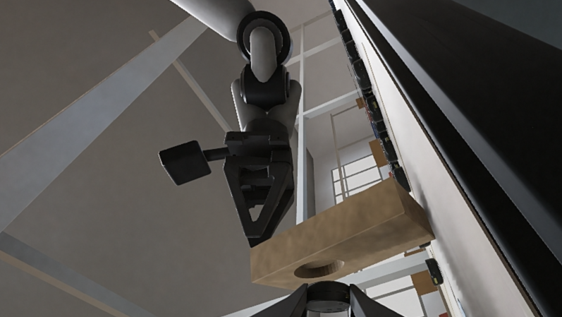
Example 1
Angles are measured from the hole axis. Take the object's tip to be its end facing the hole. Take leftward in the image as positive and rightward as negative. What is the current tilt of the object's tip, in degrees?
-11°

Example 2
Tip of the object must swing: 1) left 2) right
1

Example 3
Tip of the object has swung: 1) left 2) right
2

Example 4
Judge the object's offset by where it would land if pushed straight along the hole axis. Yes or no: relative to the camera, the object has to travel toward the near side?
No

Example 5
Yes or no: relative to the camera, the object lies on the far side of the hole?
No

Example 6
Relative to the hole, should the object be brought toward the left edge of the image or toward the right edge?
It should be brought toward the left edge.
